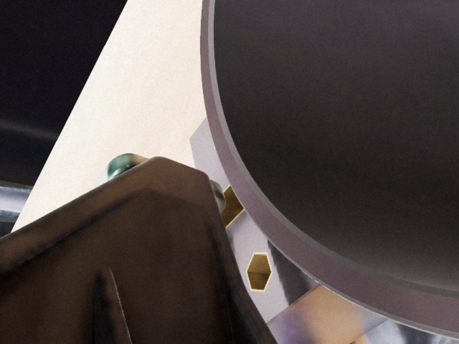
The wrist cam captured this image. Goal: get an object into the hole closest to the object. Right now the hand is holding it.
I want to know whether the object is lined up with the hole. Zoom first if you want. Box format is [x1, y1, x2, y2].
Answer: [10, 64, 290, 344]
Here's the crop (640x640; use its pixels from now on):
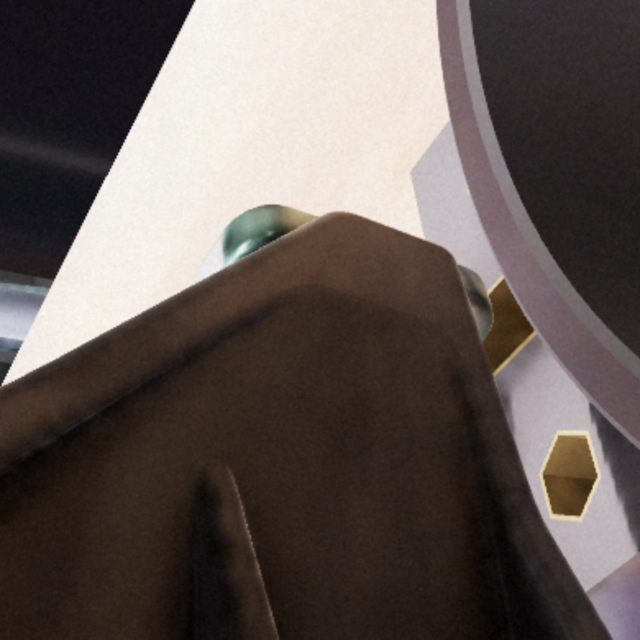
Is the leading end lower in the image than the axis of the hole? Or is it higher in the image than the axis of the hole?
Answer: lower
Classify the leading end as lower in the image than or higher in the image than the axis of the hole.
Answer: lower
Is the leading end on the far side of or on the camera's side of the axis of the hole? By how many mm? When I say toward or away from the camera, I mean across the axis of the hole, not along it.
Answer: camera's side, 3 mm
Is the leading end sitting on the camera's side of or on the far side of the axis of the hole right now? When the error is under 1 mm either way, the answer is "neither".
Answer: camera's side
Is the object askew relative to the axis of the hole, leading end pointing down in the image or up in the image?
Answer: down
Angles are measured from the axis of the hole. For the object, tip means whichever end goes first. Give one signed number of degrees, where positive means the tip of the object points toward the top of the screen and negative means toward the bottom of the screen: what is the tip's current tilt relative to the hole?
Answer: -6
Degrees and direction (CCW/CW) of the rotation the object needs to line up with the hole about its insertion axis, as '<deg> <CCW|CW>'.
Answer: 9 CW
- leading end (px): (469, 337)
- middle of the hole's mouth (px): (521, 300)
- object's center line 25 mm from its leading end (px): (220, 262)
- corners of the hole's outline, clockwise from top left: (557, 218), (577, 286), (488, 378), (472, 312)
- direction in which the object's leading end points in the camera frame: [0.78, 0.28, 0.55]
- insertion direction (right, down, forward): [0.82, 0.19, 0.53]
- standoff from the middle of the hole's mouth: 7 mm
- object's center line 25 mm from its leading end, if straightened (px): (209, 291)
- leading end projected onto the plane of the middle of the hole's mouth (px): (530, 348)
